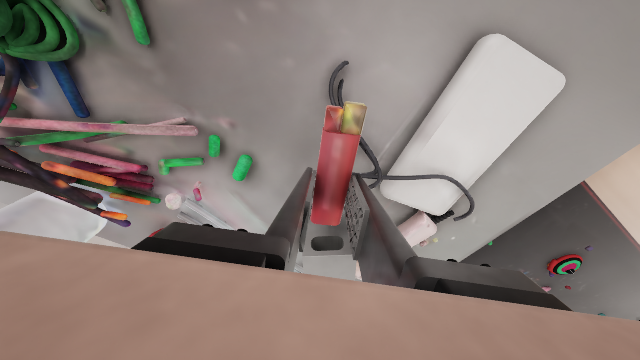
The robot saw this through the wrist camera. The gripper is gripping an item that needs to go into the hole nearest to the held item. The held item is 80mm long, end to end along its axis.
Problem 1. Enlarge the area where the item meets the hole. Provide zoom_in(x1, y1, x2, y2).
zoom_in(240, 110, 430, 300)
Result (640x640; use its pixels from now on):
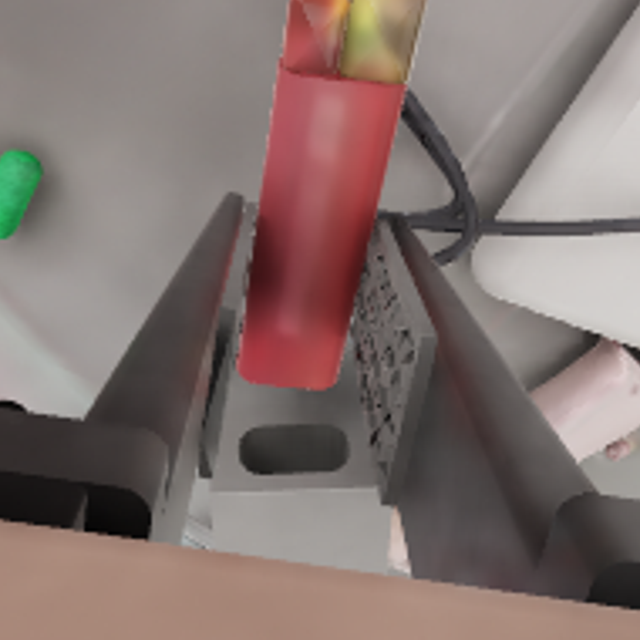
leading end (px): [286, 372]
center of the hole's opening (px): [293, 448]
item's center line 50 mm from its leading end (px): [327, 155]
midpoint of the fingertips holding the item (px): [305, 270]
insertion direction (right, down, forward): [0.03, 0.86, 0.52]
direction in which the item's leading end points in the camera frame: [-0.13, 0.85, 0.51]
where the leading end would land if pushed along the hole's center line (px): [288, 429]
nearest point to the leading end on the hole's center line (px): [292, 390]
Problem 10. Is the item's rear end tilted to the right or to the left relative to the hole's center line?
right
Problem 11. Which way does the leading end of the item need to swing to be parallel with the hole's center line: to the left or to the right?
right
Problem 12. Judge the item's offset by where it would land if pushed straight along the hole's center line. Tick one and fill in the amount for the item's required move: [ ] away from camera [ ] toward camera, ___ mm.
Toward camera, 5 mm
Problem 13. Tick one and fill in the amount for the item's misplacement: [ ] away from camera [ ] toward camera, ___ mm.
Away from camera, 5 mm
